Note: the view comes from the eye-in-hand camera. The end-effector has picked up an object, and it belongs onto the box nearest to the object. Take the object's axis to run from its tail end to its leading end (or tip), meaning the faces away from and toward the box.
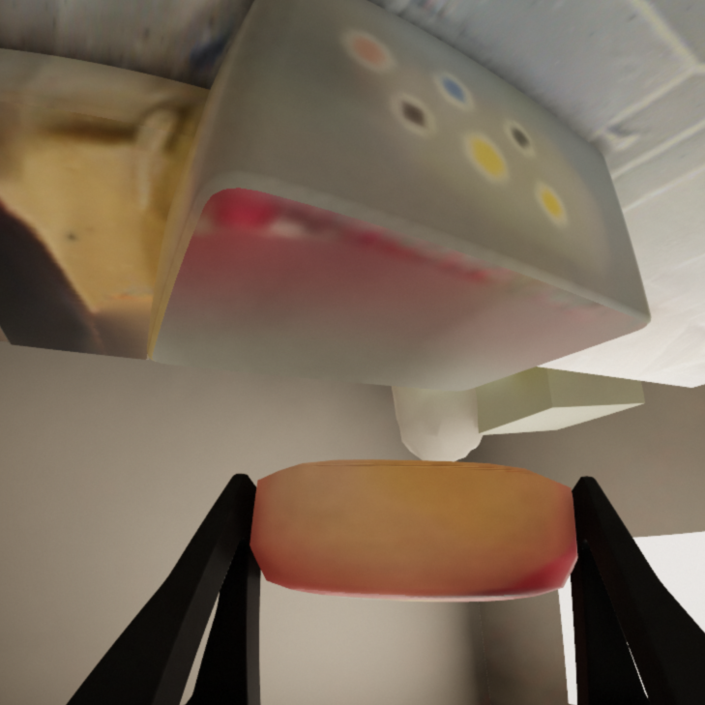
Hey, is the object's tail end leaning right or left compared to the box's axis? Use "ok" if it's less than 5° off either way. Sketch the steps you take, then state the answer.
Leading end at (418, 520)
20 mm back along its center line: (417, 576)
If it were straight, that would be at (424, 575)
The difference has a component of 6.9 px left
At about 2.89 px/mm, that's 6.9 / 2.89 = 2.4 mm
Its tail end leans asin(2.4 / 20) = 7° that way, so its leading end points right
So: Left

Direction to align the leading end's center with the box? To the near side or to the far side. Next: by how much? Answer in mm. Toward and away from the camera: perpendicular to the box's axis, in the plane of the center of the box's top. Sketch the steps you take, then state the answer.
Leading end at (418, 520), box at (401, 340)
Gap along the axis ≈ 55.0 mm
Pushed straight on, it lands at (404, 370)
Its miss has a component of 29.2 px to the far side
Scale that way ≈ 0.87 px/mm
Offset = 29.2 / 0.87 = 33.6 mm
So: Near side, 33.6 mm

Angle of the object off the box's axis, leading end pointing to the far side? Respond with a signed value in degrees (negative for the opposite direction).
14

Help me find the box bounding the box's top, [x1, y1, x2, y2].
[144, 169, 660, 393]

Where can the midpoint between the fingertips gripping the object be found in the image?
(413, 489)

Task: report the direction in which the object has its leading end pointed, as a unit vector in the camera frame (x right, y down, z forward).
[-0.01, -0.87, 0.50]
